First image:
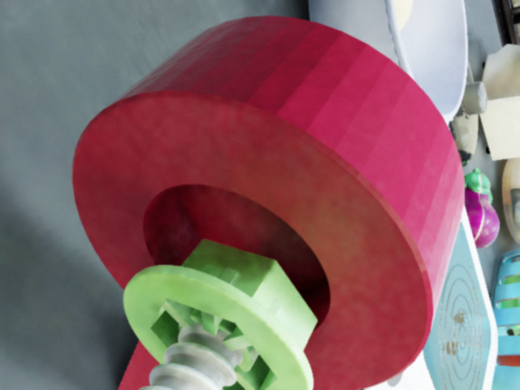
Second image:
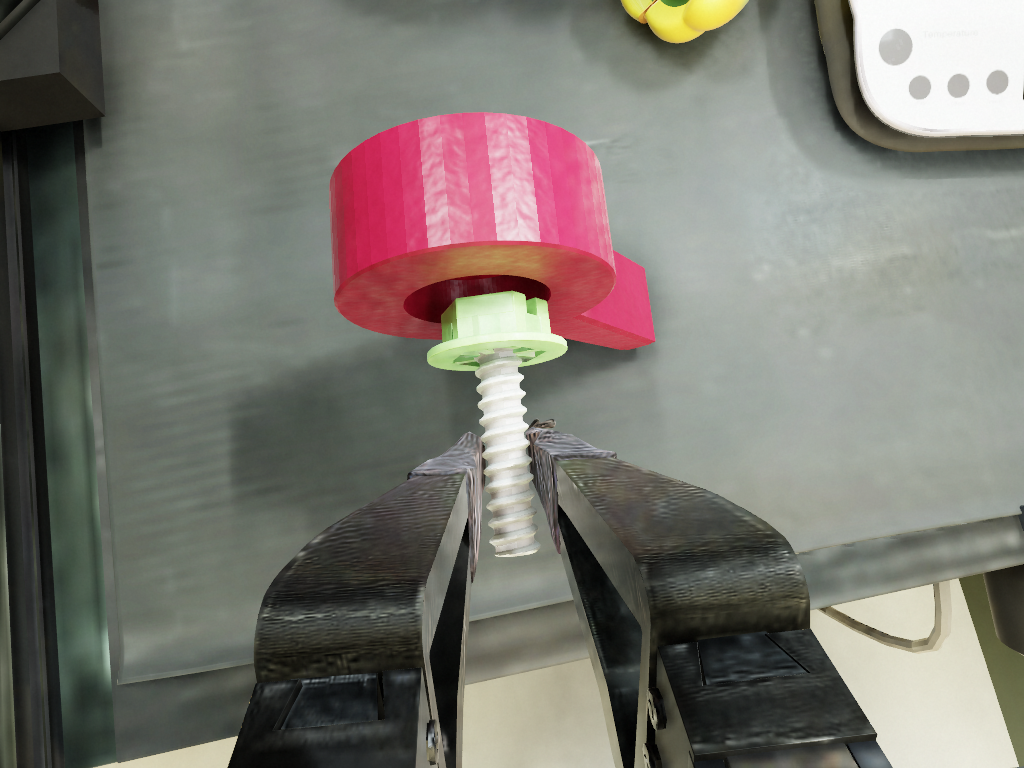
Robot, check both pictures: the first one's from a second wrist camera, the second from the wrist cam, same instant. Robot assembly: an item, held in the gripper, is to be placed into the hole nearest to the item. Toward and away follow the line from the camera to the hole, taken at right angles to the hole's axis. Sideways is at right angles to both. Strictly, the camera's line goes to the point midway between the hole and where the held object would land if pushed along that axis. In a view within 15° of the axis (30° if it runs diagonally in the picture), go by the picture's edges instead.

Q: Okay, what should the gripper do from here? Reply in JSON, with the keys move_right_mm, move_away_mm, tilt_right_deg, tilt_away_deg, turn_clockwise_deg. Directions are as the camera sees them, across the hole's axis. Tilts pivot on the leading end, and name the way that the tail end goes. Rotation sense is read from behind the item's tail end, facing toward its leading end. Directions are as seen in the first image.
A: {"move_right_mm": -4.9, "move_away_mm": -0.1, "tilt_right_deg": 1, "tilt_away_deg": -1, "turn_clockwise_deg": 0}
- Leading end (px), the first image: [247, 294]
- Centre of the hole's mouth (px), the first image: [231, 268]
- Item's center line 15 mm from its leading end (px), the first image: [203, 362]
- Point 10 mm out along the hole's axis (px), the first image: [204, 309]
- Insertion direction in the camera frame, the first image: [0.42, -0.60, 0.68]
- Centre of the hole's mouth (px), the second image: [477, 302]
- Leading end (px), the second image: [493, 307]
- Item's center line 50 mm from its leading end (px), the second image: [511, 511]
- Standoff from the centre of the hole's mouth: 2.7 mm
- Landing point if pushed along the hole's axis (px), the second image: [492, 296]
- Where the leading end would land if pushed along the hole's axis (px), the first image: [254, 283]
